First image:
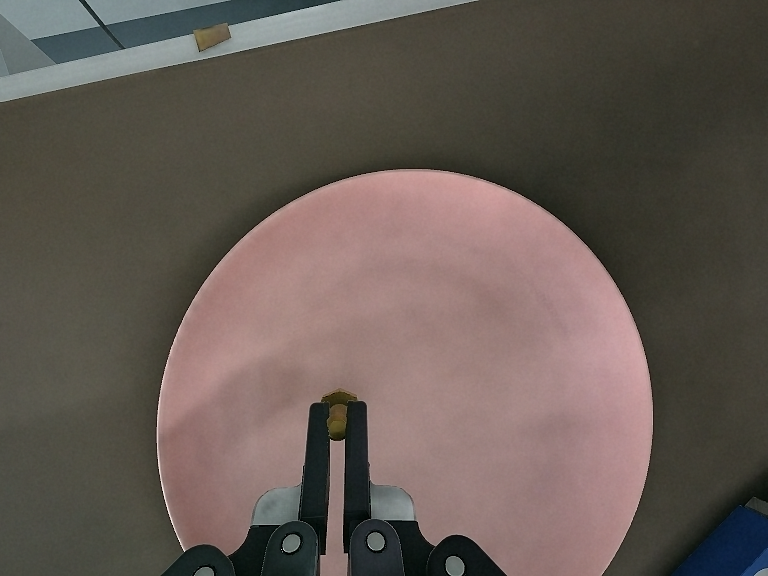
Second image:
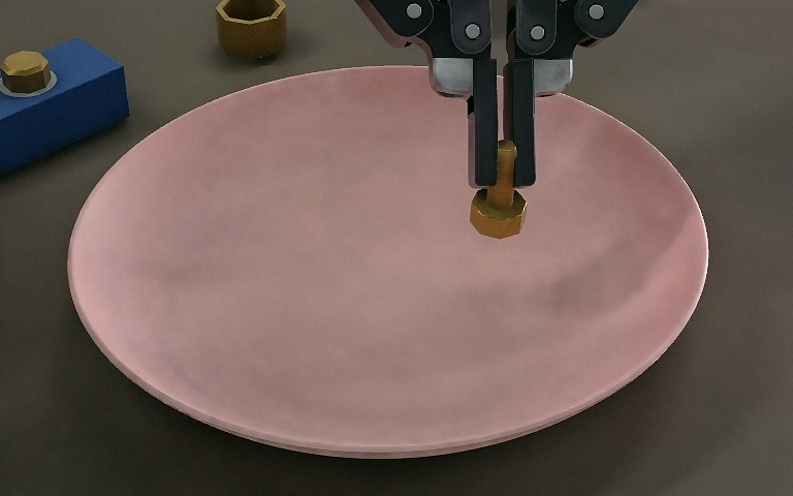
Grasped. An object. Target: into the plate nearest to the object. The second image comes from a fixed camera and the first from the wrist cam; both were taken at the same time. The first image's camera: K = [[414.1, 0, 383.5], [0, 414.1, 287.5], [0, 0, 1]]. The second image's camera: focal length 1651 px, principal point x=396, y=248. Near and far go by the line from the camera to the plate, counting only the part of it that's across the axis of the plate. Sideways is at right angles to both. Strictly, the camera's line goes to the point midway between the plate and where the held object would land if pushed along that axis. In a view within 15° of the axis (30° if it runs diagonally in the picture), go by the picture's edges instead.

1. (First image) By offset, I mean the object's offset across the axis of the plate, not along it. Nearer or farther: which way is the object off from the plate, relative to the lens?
Nearer

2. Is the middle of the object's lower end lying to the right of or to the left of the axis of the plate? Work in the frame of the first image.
left

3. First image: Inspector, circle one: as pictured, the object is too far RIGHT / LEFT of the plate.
Left

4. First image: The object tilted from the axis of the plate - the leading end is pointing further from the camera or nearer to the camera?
further
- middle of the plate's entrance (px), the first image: x=427, y=418
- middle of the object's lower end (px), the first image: x=339, y=411
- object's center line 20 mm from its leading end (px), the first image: x=338, y=421
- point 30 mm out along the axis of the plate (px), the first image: x=450, y=442
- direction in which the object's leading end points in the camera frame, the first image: [-0.08, 0.12, 0.99]
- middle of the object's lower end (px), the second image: x=496, y=224
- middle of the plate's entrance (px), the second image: x=385, y=229
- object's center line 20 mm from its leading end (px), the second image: x=502, y=173
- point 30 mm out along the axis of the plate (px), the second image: x=383, y=149
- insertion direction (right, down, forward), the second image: [0.01, 0.80, 0.60]
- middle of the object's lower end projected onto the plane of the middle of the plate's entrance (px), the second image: x=496, y=232
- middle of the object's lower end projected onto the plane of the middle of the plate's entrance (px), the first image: x=339, y=409
